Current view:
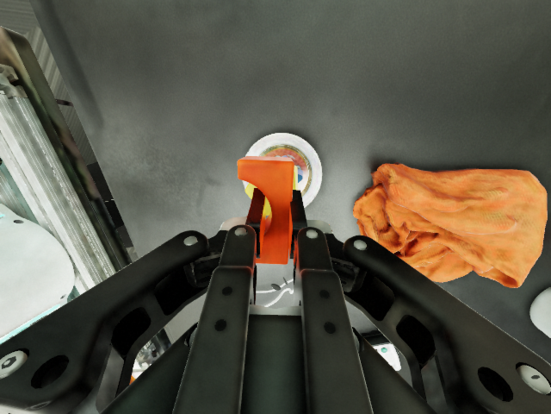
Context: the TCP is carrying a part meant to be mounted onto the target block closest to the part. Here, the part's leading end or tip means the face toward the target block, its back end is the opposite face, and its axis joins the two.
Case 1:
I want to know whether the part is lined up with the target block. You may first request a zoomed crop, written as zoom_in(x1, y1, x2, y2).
zoom_in(200, 140, 320, 260)
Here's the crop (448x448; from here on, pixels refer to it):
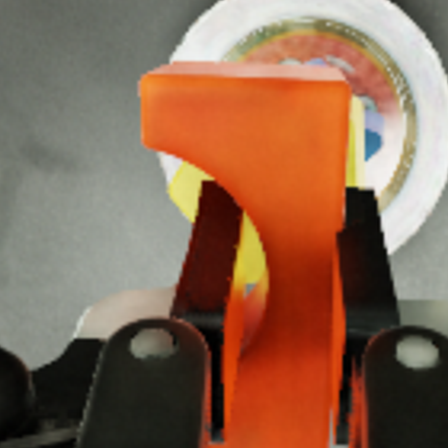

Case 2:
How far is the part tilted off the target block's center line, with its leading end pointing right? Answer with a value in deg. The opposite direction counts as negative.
-7

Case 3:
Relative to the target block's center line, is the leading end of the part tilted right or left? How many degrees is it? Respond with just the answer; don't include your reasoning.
Left, 7°

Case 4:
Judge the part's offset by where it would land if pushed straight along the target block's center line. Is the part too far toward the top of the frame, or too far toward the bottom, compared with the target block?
Too far toward the bottom

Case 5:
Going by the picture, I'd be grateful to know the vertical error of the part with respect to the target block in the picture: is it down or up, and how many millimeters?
Down, 5.5 mm

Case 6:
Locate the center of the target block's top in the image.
(267, 187)

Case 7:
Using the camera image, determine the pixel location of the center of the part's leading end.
(251, 231)

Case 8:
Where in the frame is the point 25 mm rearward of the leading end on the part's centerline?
(242, 277)

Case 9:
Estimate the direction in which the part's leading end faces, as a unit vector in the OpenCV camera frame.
[0.02, -0.30, 0.95]

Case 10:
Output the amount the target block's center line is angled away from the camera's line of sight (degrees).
15°

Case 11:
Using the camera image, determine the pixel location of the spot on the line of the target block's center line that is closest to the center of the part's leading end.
(256, 203)

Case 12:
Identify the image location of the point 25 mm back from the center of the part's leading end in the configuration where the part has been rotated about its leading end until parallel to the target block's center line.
(224, 274)

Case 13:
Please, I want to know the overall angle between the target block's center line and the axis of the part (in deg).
7°
